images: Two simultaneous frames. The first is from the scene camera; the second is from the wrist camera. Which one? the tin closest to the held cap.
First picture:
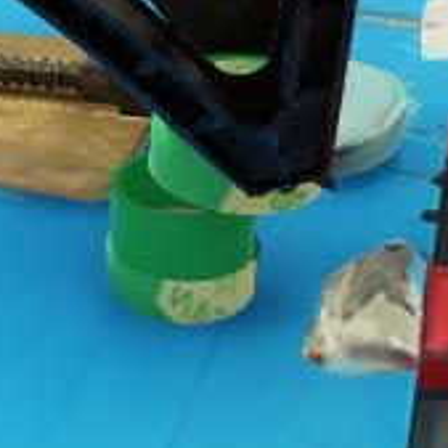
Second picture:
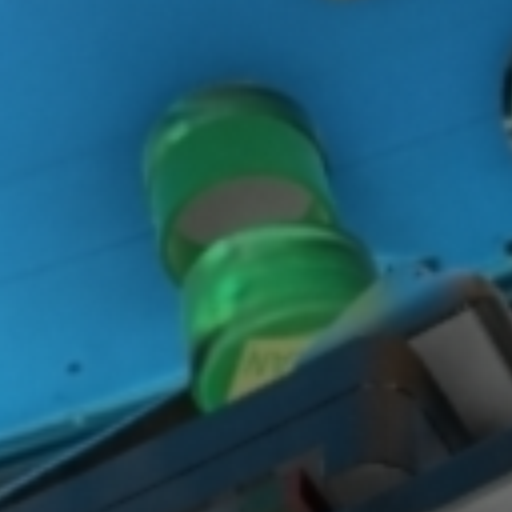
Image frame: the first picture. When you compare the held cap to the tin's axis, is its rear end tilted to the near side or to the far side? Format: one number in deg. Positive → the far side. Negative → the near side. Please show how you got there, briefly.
If it were straight, the held cap would be seen about 60° from end-on
It's seen about 59° from end-on
Its rear end leans 60 - 59 = 1° to the near side, so its leading end points to the far side
=> -1

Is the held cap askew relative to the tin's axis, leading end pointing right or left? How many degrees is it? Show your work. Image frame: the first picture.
Leading end at [234, 169]
10 mm back along its center line: [240, 121]
If it were straight, that would be at [236, 120]
The difference has a component of 4.2 px right
At about 6.05 px/mm, that's 4.2 / 6.05 = 0.7 mm
Its rear end leans asin(0.7 / 10) = 4° that way, so its leading end points left
=> 4° left
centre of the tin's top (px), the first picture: [182, 180]
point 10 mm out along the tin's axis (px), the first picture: [183, 133]
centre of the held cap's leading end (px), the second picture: [280, 296]
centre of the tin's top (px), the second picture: [250, 242]
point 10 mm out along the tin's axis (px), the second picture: [259, 286]
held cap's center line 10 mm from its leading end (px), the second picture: [291, 345]
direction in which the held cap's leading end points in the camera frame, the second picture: [-0.09, -0.53, 0.84]
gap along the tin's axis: 3.2 mm
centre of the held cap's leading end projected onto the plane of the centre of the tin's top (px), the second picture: [277, 282]
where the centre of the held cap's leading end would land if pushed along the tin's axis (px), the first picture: [233, 184]

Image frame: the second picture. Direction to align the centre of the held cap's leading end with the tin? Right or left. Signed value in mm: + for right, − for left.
-2.6

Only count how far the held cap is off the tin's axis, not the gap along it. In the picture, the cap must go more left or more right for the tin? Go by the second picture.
More left

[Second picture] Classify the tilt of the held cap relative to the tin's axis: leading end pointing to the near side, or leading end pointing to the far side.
near side

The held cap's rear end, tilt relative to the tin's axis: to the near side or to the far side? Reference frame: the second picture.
far side
